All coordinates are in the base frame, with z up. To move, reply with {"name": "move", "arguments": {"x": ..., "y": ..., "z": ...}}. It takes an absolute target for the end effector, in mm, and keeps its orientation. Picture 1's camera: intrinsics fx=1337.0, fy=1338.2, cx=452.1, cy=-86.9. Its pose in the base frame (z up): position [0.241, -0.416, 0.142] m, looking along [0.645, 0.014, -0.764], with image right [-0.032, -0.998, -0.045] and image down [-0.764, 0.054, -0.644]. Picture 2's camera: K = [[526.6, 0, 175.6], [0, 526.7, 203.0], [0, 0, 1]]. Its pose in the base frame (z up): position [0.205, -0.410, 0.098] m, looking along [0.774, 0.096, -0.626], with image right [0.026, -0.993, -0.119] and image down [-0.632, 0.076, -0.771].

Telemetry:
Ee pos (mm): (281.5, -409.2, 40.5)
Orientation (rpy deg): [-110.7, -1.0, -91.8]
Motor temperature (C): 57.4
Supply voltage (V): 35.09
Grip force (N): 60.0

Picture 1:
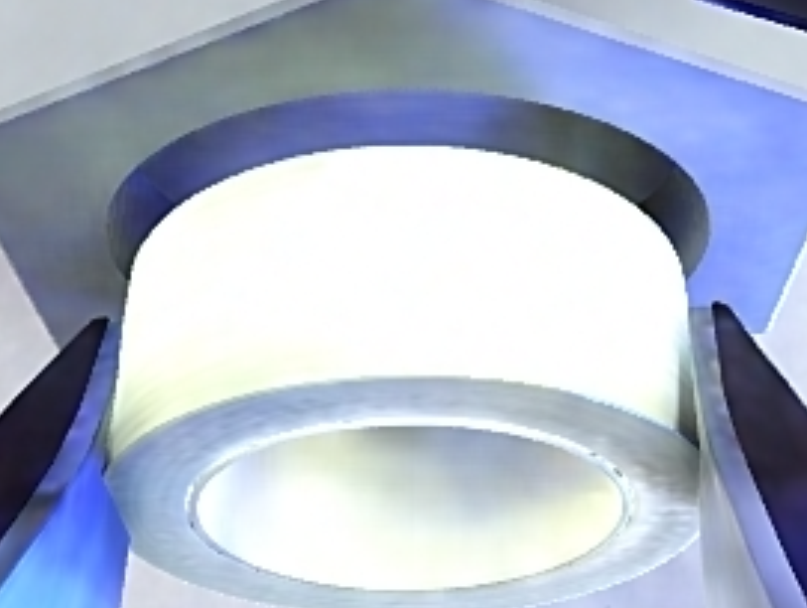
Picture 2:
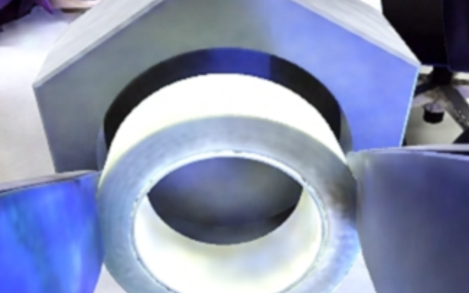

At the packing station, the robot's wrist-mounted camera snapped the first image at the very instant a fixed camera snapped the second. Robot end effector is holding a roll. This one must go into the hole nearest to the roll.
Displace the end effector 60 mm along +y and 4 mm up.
{"name": "move", "arguments": {"x": 281.5, "y": -349.2, "z": 44.5}}
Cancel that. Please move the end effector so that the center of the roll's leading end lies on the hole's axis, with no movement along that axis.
{"name": "move", "arguments": {"x": 281.5, "y": -409.5, "z": 41.2}}
